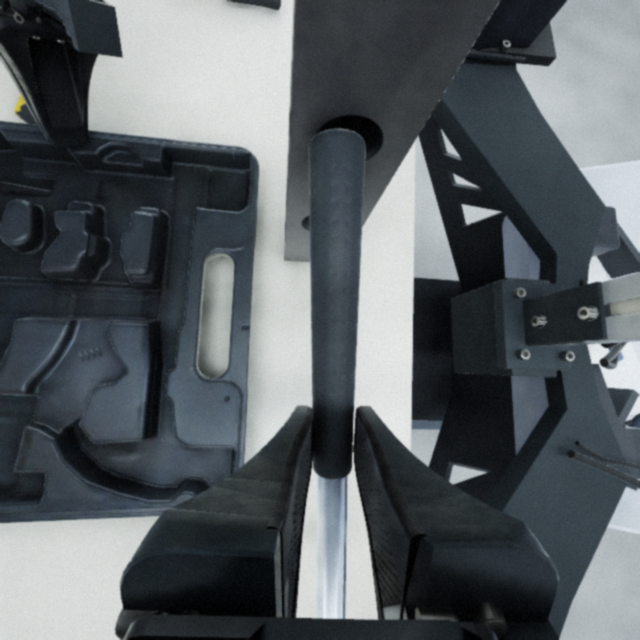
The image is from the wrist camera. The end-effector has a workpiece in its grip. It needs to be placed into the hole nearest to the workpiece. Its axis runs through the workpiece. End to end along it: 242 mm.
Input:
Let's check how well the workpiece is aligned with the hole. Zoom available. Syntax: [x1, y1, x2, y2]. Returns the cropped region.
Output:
[230, 10, 580, 360]
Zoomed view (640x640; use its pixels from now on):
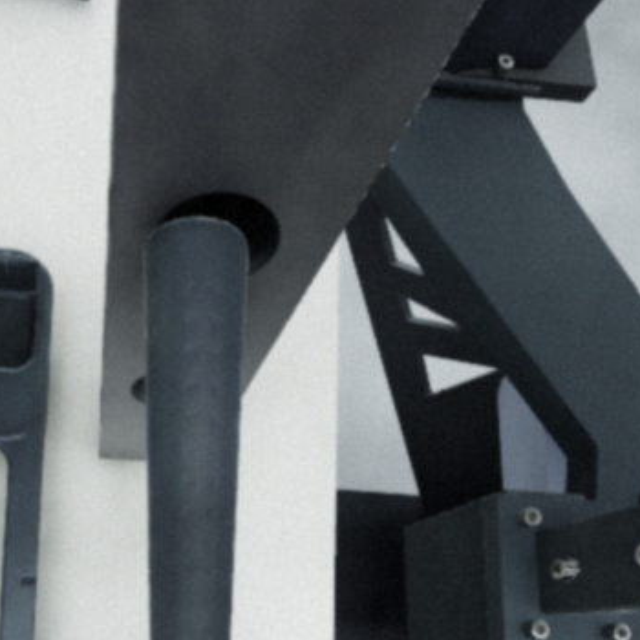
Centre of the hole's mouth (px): x=216, y=243
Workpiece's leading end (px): x=195, y=243
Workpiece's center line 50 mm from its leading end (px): x=191, y=477
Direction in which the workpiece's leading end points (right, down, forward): [0.02, -1.00, -0.03]
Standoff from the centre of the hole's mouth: 2 mm
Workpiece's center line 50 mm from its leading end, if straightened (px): x=195, y=467
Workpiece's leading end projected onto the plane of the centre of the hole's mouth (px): x=195, y=234
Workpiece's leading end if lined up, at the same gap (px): x=216, y=252
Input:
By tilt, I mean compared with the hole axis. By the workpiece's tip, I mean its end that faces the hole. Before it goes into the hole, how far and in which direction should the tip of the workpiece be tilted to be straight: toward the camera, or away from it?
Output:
10° away from the camera
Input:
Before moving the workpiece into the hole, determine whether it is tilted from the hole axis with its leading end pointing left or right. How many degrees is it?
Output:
Right, 1 degree
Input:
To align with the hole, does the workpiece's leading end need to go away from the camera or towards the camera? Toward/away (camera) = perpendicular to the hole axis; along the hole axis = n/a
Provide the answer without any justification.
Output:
Away
